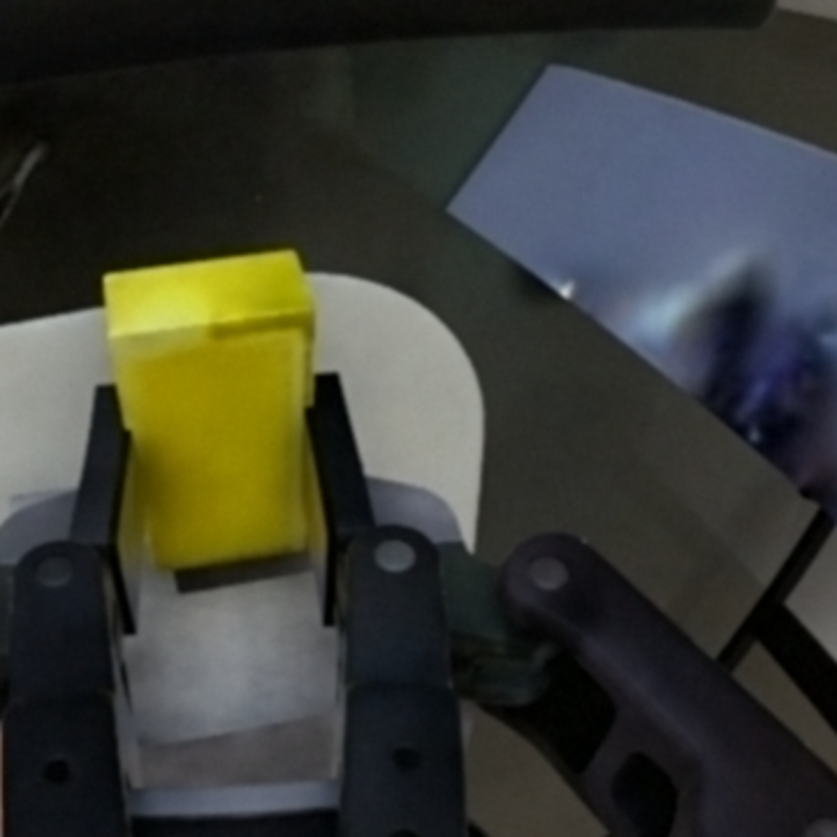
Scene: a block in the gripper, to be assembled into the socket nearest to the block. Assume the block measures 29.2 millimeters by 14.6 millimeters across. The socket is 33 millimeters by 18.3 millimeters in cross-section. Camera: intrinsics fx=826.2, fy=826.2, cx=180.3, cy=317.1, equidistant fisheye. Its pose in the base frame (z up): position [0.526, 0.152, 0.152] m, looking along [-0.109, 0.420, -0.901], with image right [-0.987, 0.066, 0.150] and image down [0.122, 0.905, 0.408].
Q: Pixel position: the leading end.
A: [224, 532]
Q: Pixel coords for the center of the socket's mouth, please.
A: [253, 549]
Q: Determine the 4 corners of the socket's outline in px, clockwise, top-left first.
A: [164, 534], [320, 507], [348, 564], [178, 595]
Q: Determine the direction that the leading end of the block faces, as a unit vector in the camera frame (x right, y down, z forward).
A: [0.08, 0.76, 0.64]
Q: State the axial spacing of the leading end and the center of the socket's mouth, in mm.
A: 3.9
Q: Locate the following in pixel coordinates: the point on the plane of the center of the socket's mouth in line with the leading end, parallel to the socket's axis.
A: [225, 546]
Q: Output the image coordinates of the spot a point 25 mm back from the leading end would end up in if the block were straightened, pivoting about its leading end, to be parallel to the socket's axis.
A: [217, 425]
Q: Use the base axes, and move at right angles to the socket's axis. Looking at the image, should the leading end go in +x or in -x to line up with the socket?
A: -x
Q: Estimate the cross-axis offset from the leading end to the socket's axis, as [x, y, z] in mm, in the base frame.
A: [-5.2, -0.1, 2.4]
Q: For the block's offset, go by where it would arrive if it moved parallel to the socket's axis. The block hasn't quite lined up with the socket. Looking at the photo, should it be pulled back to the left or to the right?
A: It should be pulled back to the right.
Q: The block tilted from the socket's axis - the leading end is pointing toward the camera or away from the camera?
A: Away
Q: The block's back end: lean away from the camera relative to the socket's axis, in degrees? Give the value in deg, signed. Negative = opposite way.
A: -15.2
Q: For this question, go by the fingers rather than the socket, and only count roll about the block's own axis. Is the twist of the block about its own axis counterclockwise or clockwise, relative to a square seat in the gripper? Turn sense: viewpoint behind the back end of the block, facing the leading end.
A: Counterclockwise
